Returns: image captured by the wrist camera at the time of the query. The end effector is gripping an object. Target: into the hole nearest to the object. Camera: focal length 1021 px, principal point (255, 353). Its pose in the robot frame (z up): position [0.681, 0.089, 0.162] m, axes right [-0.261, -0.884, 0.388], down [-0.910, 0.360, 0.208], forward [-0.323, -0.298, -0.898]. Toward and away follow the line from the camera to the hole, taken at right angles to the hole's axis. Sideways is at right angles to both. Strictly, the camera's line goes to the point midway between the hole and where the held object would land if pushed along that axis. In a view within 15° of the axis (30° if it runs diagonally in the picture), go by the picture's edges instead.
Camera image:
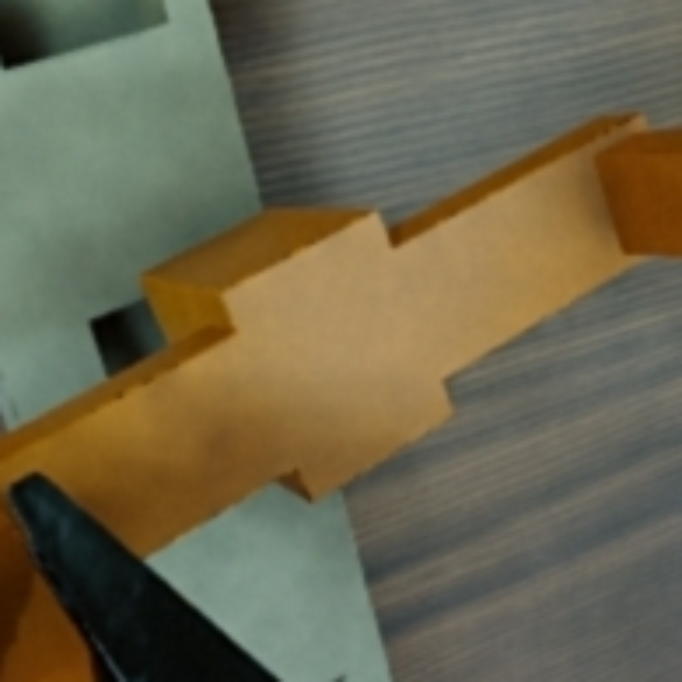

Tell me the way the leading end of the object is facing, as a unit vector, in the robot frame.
[-0.07, 0.04, -1.00]
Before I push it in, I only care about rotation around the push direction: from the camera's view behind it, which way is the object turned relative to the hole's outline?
Counterclockwise
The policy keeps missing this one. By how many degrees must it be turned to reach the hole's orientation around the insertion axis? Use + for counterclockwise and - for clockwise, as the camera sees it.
-6°
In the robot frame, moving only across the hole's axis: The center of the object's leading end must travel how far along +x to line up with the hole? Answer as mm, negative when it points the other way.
-5.8
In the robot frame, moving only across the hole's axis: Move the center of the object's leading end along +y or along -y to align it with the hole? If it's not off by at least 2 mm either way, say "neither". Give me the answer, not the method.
+y
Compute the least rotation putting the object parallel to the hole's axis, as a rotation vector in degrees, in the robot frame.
[-2, -4, 0]
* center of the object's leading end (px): (243, 329)
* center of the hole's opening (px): (194, 385)
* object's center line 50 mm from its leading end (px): (439, 384)
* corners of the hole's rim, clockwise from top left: (87, 320), (238, 263), (289, 443), (150, 504)
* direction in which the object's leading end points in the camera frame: [-0.40, -0.13, 0.91]
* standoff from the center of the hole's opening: 1.9 mm
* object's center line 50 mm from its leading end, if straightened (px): (432, 422)
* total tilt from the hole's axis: 5°
